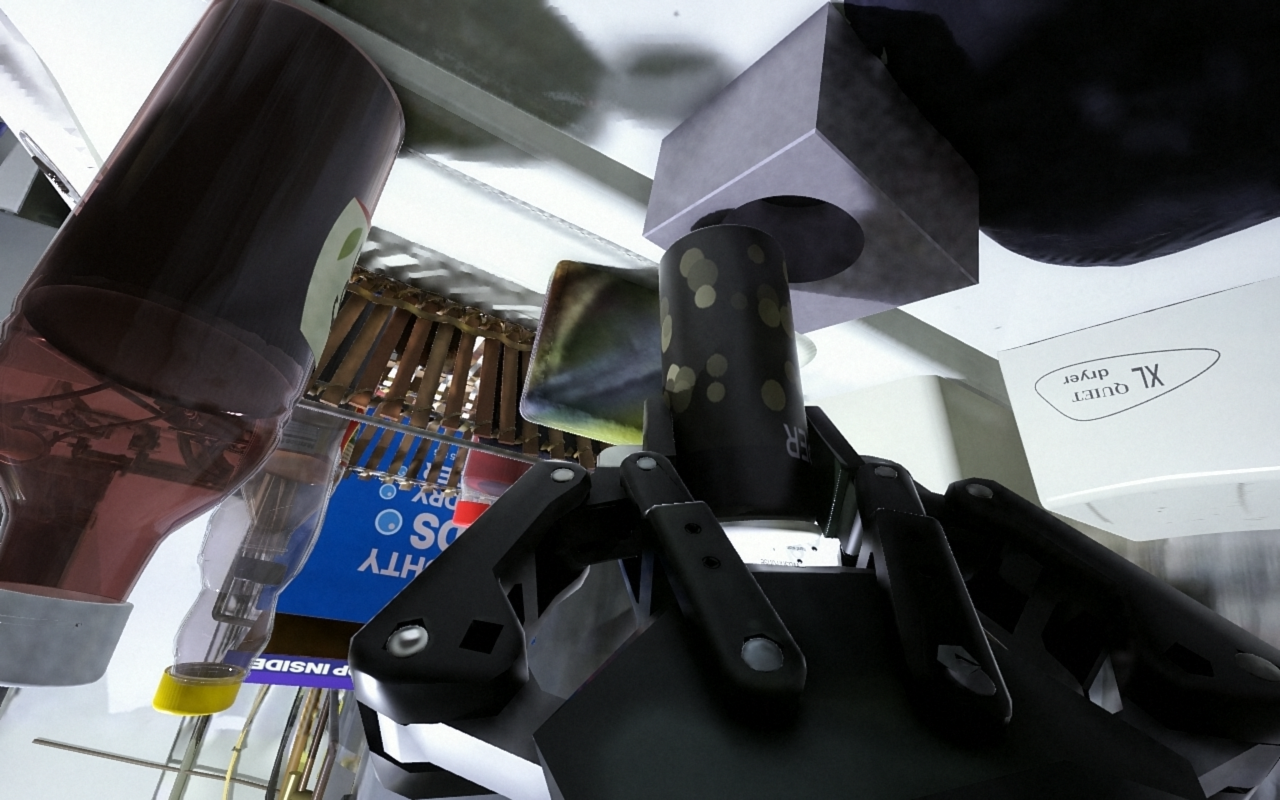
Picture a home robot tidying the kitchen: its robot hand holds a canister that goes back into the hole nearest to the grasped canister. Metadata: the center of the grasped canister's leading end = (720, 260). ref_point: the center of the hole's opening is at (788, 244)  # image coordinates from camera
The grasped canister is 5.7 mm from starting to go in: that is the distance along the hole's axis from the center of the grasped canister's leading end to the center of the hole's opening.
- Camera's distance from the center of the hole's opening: 19.1 cm
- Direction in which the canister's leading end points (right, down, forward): [-0.04, -0.93, 0.35]
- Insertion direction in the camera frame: [0.18, -0.93, 0.31]
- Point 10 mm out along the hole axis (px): (785, 271)
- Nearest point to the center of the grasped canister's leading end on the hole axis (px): (786, 259)
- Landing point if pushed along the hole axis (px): (722, 246)
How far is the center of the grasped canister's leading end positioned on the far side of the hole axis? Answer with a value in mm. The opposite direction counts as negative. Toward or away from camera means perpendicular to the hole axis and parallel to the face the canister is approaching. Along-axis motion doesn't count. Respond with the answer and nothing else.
4.2
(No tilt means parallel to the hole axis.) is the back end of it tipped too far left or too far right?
right
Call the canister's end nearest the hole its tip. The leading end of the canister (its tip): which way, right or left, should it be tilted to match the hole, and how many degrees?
Right, 13°
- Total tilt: 13 degrees
